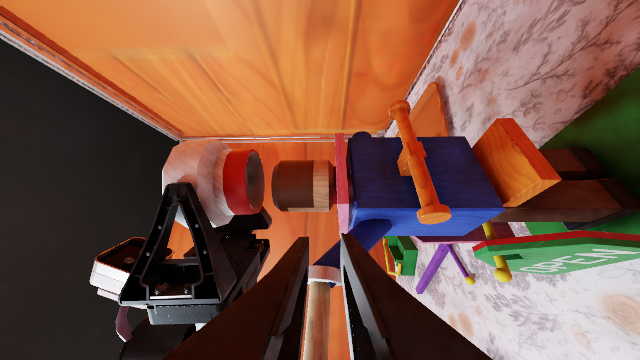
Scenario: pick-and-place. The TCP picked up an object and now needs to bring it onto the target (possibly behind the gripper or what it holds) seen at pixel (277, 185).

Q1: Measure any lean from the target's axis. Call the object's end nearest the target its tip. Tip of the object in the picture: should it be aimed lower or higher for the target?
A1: lower
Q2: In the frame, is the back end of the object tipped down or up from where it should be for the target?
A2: down
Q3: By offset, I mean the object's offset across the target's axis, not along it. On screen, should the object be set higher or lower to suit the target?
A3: lower
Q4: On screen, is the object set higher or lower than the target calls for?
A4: higher
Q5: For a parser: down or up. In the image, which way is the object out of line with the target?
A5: up
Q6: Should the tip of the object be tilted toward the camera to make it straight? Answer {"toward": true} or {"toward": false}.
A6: {"toward": true}
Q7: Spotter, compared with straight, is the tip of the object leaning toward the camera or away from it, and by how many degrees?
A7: Away from the camera, 2°
